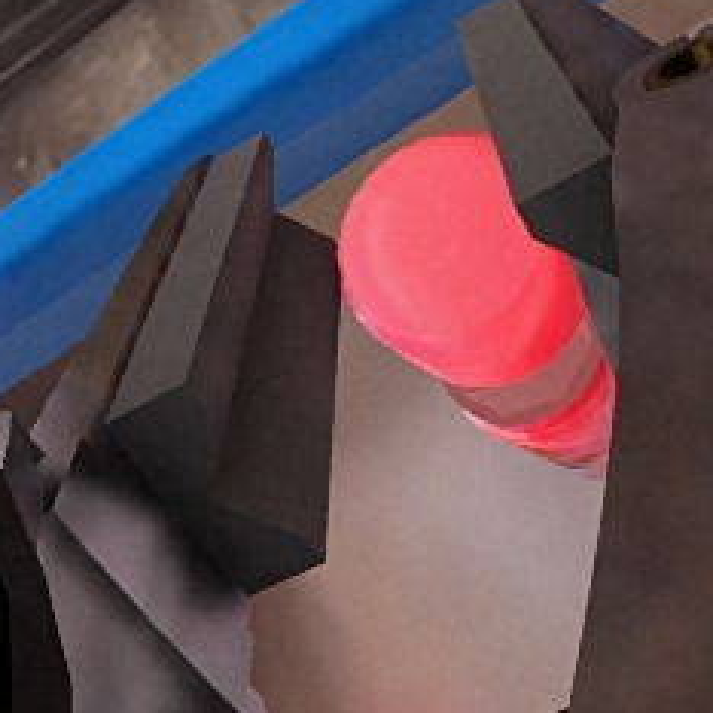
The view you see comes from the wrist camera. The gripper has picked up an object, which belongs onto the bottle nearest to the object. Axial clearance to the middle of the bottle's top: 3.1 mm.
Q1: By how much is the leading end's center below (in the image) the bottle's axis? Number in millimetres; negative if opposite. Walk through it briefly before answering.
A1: Leading end at (487, 281), bottle at (477, 308)
Gap along the axis ≈ 3.1 mm
Pushed straight on, it lands at (494, 287)
Its miss has a component of 19.2 px toward the top of the picture
Scale that way ≈ 7.06 px/mm
Offset = 19.2 / 7.06 = 2.7 mm
Answer: -2.7
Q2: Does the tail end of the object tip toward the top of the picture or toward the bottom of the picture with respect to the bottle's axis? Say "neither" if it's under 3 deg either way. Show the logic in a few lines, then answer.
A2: Leading end at (487, 281)
20 mm back along its center line: (438, 231)
If it were straight, that would be at (433, 233)
The difference has a component of 1.6 px toward the top of the picture
At about 8.02 px/mm, that's 1.6 / 8.02 = 0.2 mm
Its tail end leans asin(0.2 / 20) = 1° that way, so its leading end points toward the bottom of the picture
Answer: neither
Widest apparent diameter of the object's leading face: 216 px
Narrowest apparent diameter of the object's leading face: 196 px
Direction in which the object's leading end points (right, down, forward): [0.33, 0.37, 0.87]
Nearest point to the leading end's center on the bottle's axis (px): (470, 302)
